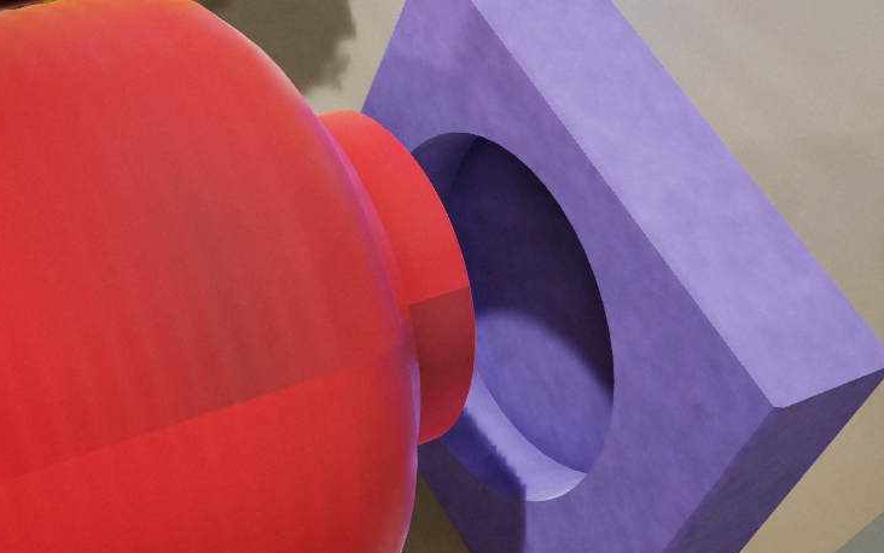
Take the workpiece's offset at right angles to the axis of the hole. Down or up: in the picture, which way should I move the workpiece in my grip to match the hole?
down
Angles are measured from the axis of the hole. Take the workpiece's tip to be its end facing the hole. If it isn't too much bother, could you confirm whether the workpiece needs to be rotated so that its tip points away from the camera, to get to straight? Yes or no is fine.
Yes
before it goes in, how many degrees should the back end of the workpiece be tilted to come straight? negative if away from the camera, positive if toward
+3°
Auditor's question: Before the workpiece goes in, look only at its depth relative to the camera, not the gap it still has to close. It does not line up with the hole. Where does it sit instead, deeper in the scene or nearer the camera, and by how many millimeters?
Deeper in the scene, 7.9 mm
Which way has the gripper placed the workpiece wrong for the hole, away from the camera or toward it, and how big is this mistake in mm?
Away from the camera, 7.9 mm.
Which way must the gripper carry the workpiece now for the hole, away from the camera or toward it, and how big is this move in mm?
Toward the camera, 7.9 mm.
